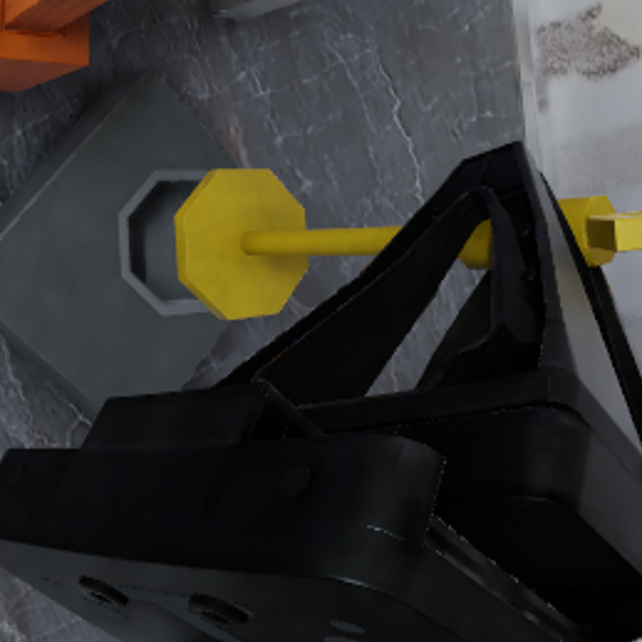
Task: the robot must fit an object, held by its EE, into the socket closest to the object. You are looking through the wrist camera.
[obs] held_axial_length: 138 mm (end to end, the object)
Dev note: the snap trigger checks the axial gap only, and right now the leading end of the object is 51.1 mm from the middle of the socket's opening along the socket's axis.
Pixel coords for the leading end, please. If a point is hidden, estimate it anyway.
x=238, y=243
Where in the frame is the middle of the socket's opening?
x=184, y=242
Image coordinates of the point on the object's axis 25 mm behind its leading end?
x=299, y=242
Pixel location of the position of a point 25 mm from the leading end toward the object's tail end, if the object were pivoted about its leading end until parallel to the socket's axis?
x=297, y=243
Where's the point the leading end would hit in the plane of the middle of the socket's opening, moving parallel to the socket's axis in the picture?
x=146, y=241
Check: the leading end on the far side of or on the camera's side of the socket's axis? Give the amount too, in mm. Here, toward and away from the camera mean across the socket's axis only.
13.6 mm to the camera's side
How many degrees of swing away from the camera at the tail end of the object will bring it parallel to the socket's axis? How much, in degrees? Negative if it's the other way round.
-1.2
